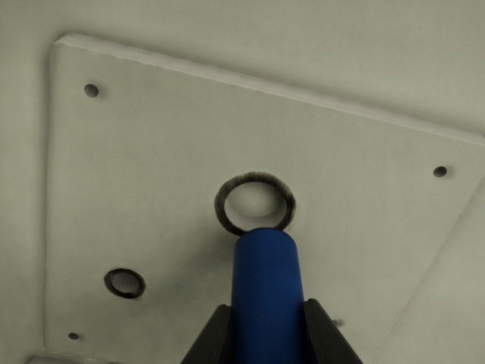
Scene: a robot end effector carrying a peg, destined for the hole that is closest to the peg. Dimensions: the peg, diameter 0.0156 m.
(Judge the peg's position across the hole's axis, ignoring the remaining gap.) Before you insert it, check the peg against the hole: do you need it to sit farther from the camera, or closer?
Closer

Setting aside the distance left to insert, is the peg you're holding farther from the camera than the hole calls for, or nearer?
Farther

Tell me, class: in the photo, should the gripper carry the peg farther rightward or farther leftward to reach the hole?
It should carry it farther leftward.

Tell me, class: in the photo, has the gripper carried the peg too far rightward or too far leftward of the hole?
It has carried it too far rightward.

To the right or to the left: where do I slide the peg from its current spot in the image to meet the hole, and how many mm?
To the left, 2.4 mm
